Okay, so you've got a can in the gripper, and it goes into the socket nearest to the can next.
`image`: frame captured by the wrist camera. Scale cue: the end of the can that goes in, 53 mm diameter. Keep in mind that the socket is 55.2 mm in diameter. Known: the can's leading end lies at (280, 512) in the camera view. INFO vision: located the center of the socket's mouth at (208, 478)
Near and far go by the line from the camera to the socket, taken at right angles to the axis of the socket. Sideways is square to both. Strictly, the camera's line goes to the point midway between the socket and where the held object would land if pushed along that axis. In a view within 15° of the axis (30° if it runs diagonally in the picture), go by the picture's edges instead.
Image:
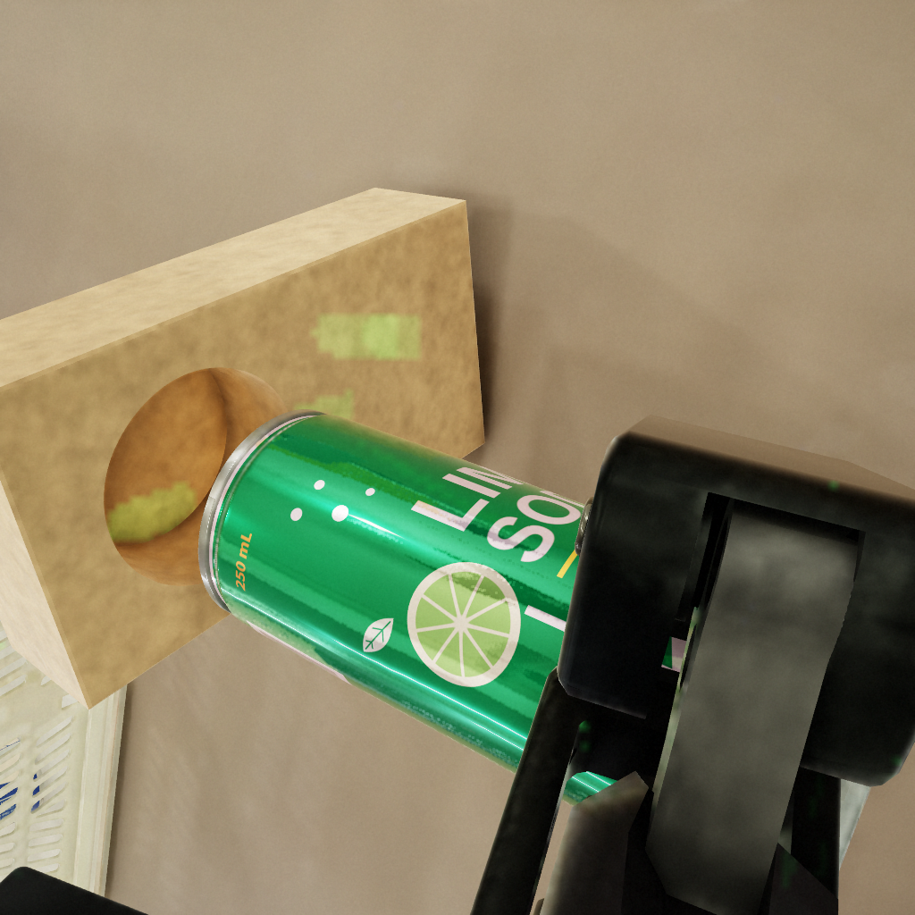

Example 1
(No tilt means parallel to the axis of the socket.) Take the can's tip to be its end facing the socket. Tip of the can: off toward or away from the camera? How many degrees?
Toward, 8°
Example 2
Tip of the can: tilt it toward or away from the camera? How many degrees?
Away, 8°
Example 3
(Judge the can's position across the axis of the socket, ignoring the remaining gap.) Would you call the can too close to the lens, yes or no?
No
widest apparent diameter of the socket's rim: 230 px
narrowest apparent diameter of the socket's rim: 178 px
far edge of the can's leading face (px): (334, 538)
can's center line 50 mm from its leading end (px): (456, 592)
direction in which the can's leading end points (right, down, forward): [-0.82, -0.31, 0.48]
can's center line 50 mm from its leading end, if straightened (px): (441, 587)
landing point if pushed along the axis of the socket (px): (223, 486)
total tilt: 8°
